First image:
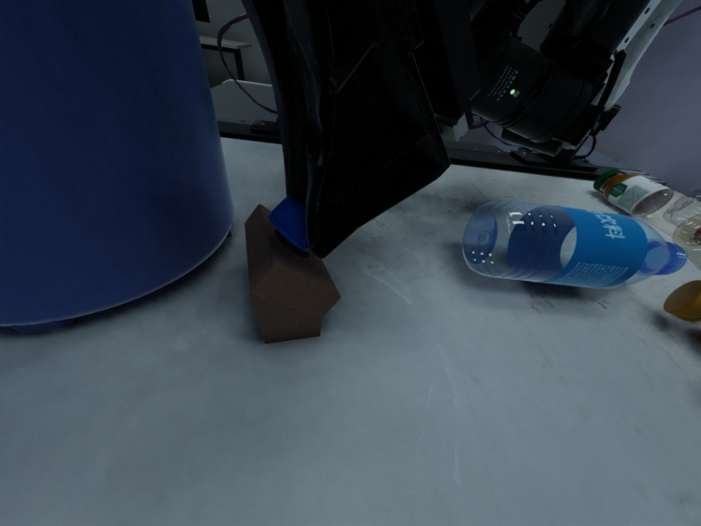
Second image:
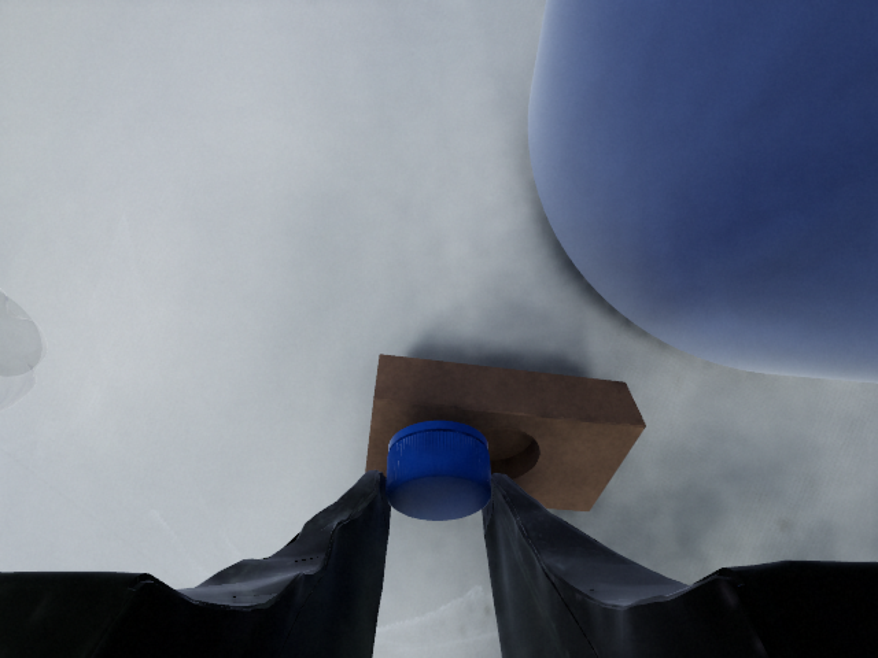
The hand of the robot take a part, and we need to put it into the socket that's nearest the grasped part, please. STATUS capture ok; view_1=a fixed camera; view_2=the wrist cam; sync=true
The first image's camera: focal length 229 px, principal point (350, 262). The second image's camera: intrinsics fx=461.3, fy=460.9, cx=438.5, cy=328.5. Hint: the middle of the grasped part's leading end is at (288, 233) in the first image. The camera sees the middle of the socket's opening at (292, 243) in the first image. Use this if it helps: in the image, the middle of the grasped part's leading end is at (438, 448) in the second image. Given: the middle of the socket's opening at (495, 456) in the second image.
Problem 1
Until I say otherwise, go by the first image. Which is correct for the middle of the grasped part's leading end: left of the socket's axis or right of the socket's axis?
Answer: Left

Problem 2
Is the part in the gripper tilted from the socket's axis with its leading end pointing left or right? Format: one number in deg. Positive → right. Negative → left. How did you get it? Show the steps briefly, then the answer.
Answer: Leading end at (288, 233)
10 mm back along its center line: (300, 220)
If it were straight, that would be at (299, 219)
The difference has a component of 1.8 px right
At about 1.82 px/mm, that's 1.8 / 1.82 = 1.0 mm
Its rear end leans asin(1.0 / 10) = 6° that way, so its leading end points left
So: -6

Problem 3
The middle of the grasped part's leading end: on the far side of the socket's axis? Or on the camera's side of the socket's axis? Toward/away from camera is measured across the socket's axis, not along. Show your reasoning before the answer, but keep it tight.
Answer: The first image: leading end at (288, 233), socket at (292, 243)
The second image: leading end at (438, 448), socket at (495, 456)
Let g be the gap along the axis, d the offset away from the first image's camera, and s the offset to the right in the first image
s ≈ -5.7 mm
In the first image it looks 3.5 mm out along the axis: 0.96 g + 0.29 d + 0.01 s = 3.5
In the second image it looks -16.3 mm across the axis (right is positive): 0.73 d - 0.69 s = -16.3
Solving: g = 12.1 mm, d = -27.7 mm
So: Camera's side

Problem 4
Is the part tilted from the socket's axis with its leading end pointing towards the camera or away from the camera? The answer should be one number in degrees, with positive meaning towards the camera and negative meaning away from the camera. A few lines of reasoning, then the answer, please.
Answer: If it were straight, the part would be seen about 74° from end-on
It's seen about 78° from end-on
Its rear end leans 78 - 74 = 4° away from the camera, so its leading end points towards the camera
So: 4
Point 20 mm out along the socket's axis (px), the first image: (309, 221)
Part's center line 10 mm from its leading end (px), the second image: (438, 480)
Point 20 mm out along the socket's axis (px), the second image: (503, 510)
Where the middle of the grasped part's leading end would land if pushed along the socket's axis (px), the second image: (437, 417)
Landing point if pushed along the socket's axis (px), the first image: (276, 248)

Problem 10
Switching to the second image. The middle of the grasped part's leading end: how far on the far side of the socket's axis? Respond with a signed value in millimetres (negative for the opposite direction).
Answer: -22.2

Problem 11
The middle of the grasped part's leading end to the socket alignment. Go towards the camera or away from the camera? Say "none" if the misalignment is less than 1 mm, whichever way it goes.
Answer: Away

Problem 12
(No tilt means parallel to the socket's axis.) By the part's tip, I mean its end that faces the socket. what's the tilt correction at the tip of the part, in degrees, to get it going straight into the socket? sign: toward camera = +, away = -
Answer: -7°

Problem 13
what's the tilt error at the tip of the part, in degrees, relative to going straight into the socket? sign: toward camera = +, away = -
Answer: +7°
